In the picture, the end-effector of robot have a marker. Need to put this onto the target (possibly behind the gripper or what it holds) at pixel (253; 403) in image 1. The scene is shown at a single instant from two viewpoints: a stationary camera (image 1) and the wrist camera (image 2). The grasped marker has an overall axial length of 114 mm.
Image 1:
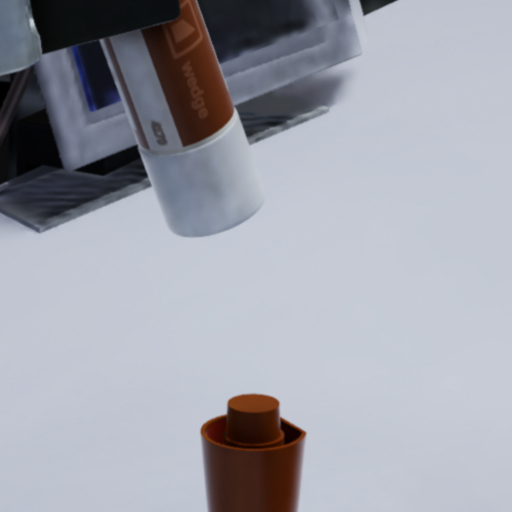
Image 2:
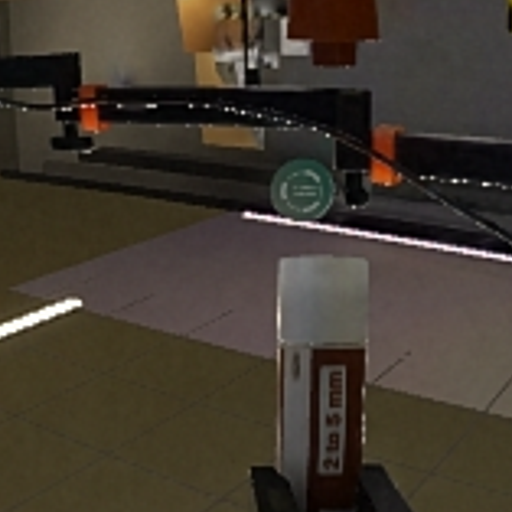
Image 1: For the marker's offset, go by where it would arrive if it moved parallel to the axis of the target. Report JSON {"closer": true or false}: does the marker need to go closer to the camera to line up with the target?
{"closer": false}

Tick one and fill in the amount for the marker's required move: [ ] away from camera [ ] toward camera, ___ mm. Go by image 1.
Away from camera, 6 mm

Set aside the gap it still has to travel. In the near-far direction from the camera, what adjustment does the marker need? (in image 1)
Move it farther from the camera.

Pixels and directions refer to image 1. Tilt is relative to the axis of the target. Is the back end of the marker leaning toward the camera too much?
Yes

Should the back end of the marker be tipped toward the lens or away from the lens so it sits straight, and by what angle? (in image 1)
Away from the lens, 11°

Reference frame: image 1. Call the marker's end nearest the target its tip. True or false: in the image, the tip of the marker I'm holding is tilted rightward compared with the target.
True

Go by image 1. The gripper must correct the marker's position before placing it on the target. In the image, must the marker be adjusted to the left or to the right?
To the right

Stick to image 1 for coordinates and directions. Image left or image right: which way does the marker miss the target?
Image left
